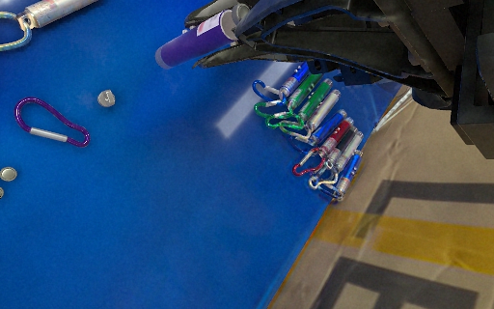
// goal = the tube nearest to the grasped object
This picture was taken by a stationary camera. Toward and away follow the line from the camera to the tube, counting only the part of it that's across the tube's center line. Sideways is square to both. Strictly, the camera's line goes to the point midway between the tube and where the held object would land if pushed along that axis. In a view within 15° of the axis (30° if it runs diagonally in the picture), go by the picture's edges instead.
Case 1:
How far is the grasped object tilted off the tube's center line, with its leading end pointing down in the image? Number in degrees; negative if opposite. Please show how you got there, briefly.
Leading end at [239, 16]
10 mm back along its center line: [257, 9]
If it were straight, that would be at [255, 7]
The difference has a component of 2.5 px down in the image
At about 2.84 px/mm, that's 2.5 / 2.84 = 0.9 mm
Its tail end leans asin(0.9 / 10) = 5° that way, so its leading end points up in the image
Answer: -5
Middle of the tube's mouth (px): [232, 25]
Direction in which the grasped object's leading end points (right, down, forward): [-0.71, -0.02, 0.71]
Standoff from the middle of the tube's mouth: 6.7 mm
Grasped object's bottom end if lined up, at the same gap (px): [242, 19]
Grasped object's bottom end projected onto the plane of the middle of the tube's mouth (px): [229, 22]
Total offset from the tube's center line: 1.7 mm
